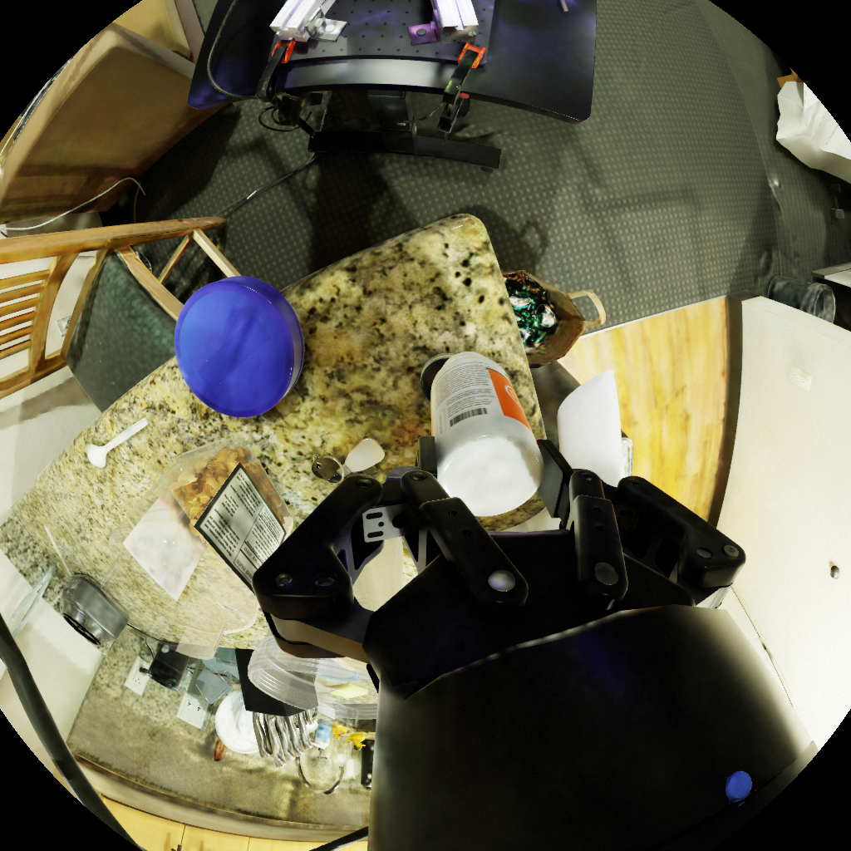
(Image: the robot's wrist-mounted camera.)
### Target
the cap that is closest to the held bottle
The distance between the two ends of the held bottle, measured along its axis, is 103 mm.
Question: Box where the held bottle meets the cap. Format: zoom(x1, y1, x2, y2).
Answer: zoom(350, 270, 580, 500)
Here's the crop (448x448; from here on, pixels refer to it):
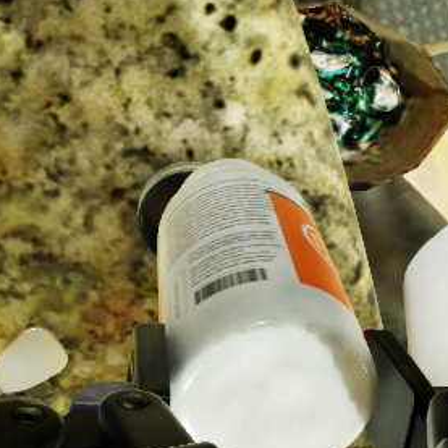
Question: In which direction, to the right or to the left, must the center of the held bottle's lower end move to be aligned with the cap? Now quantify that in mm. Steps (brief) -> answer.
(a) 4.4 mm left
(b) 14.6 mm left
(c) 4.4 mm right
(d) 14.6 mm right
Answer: Leading end at (228, 207), cap at (190, 221)
Gap along the axis ≈ 15.8 mm
Pushed straight in, it lands at (224, 192)
Its miss has a component of 39.1 px to the right
Scale that way ≈ 2.67 px/mm
Offset = 39.1 / 2.67 = 14.6 mm
Answer: b
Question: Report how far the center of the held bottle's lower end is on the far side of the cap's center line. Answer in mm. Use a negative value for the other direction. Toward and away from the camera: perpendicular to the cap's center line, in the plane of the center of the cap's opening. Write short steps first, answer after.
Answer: Leading end at (228, 207), cap at (190, 221)
Gap along the axis ≈ 15.8 mm
Pushed straight in, it lands at (224, 192)
Its miss has a component of 22.7 px nearer to the camera
Scale that way ≈ 2.5 px/mm
Offset = 22.7 / 2.5 = 9.1 mm
Answer: -9.1
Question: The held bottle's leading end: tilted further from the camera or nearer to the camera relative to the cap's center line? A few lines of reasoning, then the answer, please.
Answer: Leading end at (228, 207)
50 mm back along its center line: (246, 283)
If it were straight, that would be at (244, 269)
The difference has a component of 14.2 px further from the camera
At about 3.12 px/mm, that's 14.2 / 3.12 = 4.6 mm
Its back end leans asin(4.6 / 50) = 5° that way, so its leading end points nearer to the camera
Answer: nearer
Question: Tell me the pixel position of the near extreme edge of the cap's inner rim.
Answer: (181, 175)
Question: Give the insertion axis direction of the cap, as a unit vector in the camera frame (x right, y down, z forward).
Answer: [0.02, -0.48, 0.88]
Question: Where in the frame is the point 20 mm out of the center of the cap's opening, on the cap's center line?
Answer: (192, 242)
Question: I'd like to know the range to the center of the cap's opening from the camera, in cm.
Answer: 25.9 cm
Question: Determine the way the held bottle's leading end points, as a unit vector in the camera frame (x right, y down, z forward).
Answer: [0.00, -0.56, 0.83]
